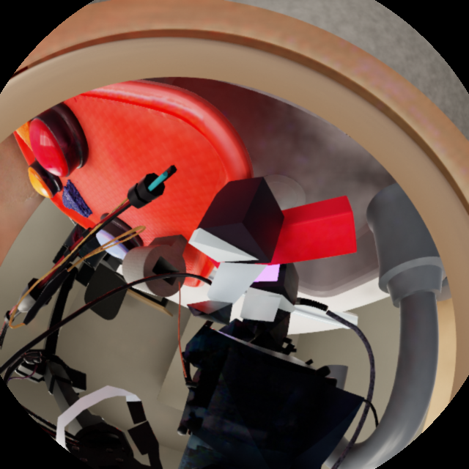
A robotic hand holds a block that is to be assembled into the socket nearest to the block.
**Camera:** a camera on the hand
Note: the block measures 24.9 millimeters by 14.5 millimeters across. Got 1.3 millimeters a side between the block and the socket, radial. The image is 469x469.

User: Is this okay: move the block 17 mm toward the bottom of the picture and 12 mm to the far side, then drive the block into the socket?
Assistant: No. Tilt the block's back end 6° toward the bottom of the picture and 3° to the near side, pivoting on its leading end. Roll it 9° counterclockwise, as seen from its back end. Then make that move, and slide it straight in.
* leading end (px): (212, 250)
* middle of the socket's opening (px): (166, 271)
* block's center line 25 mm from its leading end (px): (246, 244)
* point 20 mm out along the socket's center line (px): (178, 272)
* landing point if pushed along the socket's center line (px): (156, 252)
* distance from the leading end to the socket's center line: 21 mm
